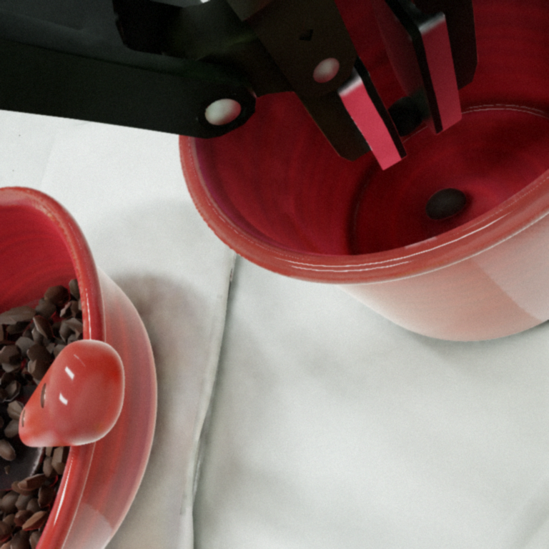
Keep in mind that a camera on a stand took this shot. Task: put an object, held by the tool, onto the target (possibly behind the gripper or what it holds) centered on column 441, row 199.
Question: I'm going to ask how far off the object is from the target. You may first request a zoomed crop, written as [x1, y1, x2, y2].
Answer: [330, 70, 520, 260]
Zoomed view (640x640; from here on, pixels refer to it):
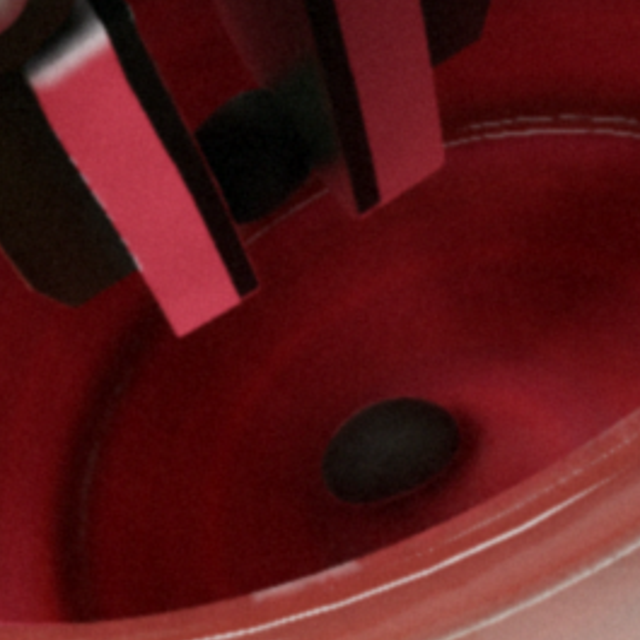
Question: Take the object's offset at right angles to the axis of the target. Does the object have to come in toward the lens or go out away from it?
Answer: in
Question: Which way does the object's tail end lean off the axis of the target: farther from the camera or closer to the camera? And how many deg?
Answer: 5° closer
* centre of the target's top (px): [375, 434]
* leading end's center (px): [253, 171]
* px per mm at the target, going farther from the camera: 9.7
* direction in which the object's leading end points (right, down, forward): [0.47, 0.24, 0.85]
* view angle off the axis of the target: 29°
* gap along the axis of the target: 34.1 mm
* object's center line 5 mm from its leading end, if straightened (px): [231, 133]
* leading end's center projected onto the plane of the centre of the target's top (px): [371, 375]
